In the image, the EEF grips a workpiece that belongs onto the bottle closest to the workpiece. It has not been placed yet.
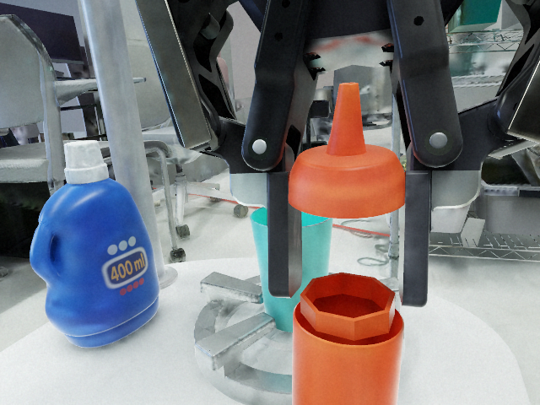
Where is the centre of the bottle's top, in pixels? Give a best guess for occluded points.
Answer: (347, 293)
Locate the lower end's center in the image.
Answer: (345, 195)
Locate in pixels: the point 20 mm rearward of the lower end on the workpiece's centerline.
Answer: (344, 129)
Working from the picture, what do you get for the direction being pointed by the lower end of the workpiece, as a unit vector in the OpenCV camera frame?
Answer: [0.09, 0.92, 0.38]
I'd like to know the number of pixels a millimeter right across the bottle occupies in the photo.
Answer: 3.2
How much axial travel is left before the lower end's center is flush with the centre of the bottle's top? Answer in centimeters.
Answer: 3.11 cm
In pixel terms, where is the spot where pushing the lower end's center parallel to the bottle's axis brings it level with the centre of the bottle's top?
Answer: (345, 288)
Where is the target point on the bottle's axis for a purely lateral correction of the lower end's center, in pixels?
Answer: (346, 199)
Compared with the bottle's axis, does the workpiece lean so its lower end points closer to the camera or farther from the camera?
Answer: farther
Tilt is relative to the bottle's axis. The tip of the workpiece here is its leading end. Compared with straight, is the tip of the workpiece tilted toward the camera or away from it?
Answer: The tip is tilted 6° away from the camera.
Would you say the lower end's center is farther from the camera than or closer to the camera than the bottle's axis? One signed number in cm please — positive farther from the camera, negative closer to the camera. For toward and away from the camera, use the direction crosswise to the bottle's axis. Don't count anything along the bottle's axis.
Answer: 0.35
